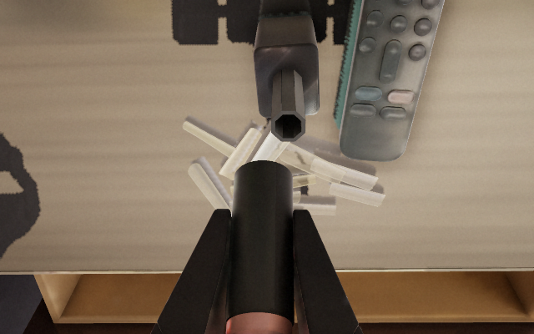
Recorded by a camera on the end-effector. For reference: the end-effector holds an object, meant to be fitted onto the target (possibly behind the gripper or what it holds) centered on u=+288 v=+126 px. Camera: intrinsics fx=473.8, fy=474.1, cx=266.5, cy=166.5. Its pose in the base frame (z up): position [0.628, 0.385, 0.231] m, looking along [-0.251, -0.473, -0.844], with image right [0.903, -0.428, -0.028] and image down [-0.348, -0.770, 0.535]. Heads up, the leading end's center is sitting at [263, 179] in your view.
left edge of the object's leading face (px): [234, 178]
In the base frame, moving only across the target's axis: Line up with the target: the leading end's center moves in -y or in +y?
-y
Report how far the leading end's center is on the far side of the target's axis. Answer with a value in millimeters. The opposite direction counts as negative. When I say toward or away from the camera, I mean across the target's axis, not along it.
0.1
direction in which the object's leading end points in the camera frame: [0.02, -0.77, 0.63]
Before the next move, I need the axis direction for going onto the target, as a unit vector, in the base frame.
[0.00, 0.00, -1.00]
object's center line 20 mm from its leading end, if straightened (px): [260, 222]
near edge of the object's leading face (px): [263, 160]
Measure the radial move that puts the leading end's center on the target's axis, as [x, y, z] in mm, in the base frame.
[6.8, -3.2, 0.0]
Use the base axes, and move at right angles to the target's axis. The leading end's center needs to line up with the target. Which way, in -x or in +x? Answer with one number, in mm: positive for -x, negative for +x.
-6.8
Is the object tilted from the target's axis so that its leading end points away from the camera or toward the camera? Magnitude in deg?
18° toward
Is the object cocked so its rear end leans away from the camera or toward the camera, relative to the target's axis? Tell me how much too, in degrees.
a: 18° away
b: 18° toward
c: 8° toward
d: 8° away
a
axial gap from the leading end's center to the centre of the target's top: 33.2 mm
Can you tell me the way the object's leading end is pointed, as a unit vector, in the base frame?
[0.13, 0.29, -0.95]
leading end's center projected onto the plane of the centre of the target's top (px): [266, 126]
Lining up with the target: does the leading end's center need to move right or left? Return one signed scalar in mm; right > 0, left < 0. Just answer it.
7.5
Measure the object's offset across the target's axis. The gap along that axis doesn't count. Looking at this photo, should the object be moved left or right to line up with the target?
It should be moved right.
